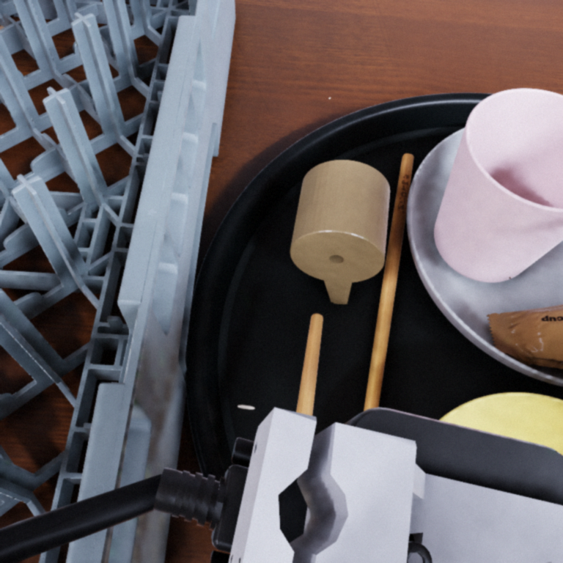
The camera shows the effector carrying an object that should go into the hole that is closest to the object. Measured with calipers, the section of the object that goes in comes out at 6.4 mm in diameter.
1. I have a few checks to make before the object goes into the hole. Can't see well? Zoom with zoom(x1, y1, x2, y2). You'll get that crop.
zoom(230, 180, 420, 370)
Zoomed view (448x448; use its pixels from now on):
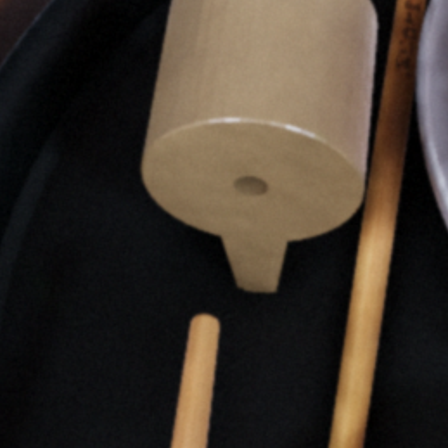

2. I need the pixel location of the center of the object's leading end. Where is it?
(205, 319)

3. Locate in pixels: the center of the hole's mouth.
(250, 186)

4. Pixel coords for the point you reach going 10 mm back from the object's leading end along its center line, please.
(199, 363)

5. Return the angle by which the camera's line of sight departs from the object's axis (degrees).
56

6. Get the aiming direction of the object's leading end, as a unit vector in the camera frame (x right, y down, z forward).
[0.15, -0.79, 0.60]

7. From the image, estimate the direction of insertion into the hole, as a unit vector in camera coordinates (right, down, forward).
[0.16, -0.86, 0.49]

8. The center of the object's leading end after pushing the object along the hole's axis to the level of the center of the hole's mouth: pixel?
(226, 176)

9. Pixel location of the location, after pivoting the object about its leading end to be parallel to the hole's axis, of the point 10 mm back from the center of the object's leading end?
(199, 366)

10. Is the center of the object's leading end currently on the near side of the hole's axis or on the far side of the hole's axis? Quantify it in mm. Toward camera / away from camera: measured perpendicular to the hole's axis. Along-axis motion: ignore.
2.3 mm to the near side

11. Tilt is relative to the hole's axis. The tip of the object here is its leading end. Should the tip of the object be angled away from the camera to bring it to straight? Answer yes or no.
no

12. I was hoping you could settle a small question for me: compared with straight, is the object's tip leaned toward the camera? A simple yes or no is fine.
No

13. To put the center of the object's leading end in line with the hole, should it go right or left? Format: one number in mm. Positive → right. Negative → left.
5.2

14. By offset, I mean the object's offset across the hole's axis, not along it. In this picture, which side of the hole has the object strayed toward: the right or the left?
It has strayed toward the left.
